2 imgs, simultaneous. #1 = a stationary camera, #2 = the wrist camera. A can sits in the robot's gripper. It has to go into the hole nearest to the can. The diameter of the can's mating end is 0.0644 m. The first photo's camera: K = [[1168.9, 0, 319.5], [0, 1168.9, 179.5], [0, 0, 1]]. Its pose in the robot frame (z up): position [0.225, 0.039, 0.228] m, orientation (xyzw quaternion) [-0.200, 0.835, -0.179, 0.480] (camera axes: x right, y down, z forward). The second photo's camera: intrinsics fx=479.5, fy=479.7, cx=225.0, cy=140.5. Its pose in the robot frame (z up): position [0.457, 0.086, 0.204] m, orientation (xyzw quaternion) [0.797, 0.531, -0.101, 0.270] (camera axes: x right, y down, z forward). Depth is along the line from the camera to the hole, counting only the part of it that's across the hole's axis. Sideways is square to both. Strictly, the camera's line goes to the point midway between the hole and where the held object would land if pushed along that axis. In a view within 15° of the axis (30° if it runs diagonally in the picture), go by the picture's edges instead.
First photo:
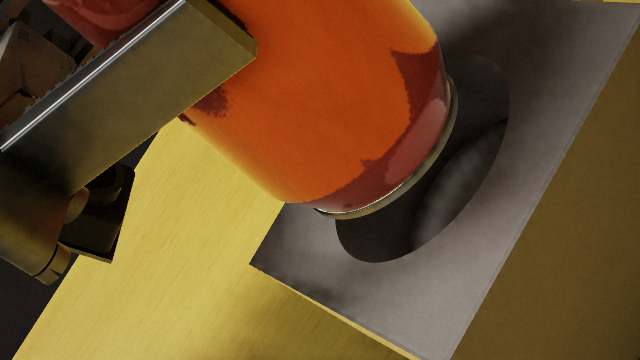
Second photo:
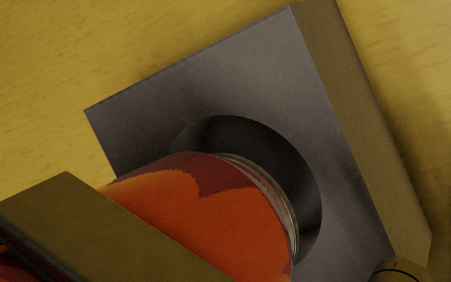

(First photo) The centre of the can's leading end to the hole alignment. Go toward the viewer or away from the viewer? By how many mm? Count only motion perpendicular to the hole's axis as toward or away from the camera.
Toward, 4.7 mm
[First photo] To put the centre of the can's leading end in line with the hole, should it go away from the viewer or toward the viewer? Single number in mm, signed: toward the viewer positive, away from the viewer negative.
+4.7
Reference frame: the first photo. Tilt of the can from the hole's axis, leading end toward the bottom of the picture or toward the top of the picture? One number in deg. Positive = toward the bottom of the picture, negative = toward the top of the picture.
+7
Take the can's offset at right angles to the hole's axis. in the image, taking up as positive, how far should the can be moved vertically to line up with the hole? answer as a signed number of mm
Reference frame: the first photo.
+2.7 mm
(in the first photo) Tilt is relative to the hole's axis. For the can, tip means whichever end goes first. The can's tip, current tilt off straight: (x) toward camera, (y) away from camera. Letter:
y
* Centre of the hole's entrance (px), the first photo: (417, 156)
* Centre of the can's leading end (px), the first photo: (379, 141)
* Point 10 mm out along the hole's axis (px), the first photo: (392, 138)
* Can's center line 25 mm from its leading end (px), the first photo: (324, 87)
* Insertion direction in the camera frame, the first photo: [0.73, 0.49, 0.47]
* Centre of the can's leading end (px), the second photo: (234, 221)
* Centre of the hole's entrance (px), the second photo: (236, 198)
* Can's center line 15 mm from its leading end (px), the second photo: (210, 238)
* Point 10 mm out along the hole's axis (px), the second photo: (224, 210)
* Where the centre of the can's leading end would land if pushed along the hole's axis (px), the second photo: (245, 209)
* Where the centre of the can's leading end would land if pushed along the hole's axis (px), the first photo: (404, 158)
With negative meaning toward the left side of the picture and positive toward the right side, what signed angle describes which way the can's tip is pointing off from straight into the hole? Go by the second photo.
+8°
